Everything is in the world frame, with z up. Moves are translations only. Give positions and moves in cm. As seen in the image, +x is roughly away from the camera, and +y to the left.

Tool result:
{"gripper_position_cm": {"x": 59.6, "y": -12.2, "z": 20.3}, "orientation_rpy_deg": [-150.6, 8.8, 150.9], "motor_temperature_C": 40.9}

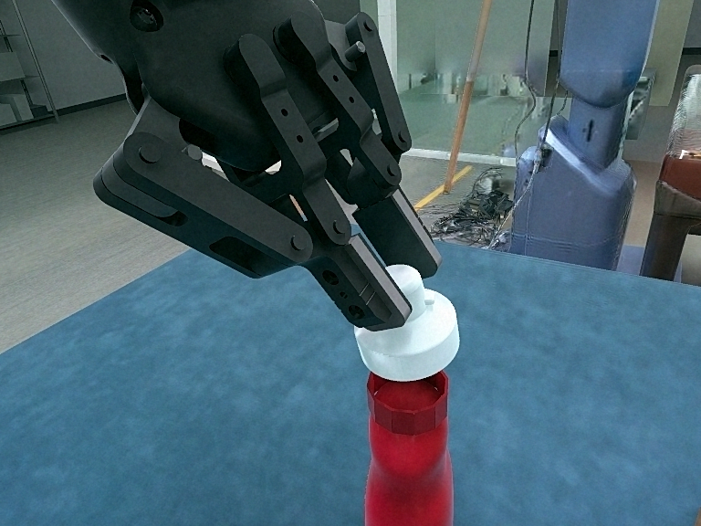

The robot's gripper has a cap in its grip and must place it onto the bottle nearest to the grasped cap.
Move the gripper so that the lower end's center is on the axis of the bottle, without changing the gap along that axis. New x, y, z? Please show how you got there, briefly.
Now at {"x": 59.6, "y": -12.2, "z": 20.3}
Move by {"x": -0.1, "y": 0.1, "z": 0.0}
x: 59.6 - 0.1 = 59.5
y: -12.2 + 0.1 = -12.1
z: 20.3 + 0.0 = 20.3
Answer: {"x": 59.5, "y": -12.1, "z": 20.3}
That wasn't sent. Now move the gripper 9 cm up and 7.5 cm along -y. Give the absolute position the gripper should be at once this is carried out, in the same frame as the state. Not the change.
{"x": 59.6, "y": -19.7, "z": 29.3}
